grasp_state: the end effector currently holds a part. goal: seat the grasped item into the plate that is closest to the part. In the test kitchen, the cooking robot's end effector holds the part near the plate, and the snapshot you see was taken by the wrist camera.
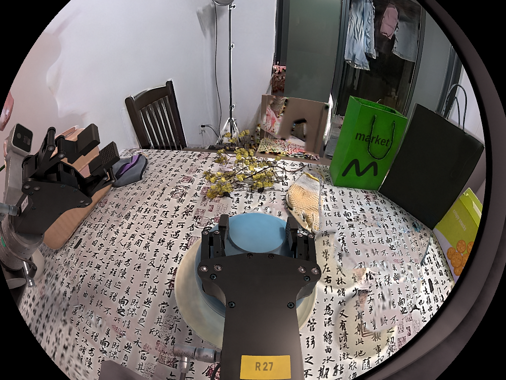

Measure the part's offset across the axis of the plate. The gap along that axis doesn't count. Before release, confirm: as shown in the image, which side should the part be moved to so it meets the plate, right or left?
Left
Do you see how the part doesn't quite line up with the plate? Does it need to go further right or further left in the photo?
It needs to go further left.
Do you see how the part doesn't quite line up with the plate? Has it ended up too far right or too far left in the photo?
It's ended up too far right.
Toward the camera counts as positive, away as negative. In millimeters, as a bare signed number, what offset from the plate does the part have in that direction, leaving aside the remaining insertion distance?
-8.6
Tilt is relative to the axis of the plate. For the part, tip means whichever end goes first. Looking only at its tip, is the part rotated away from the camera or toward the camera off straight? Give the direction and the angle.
Toward the camera, 10°
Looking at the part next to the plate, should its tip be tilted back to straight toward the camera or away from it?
Its tip should be tilted back away from the camera.
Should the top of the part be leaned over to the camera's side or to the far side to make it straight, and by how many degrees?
To the camera's side, 10 degrees.
